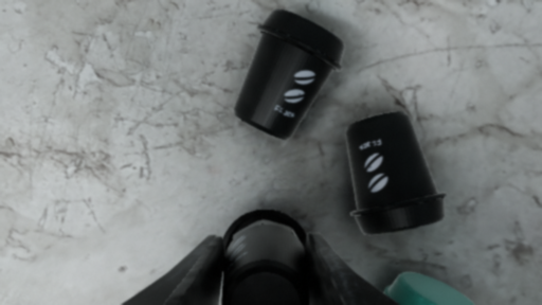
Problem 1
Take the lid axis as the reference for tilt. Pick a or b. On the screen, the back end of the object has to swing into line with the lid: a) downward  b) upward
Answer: b
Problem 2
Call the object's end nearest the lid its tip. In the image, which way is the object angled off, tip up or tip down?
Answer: Tip up
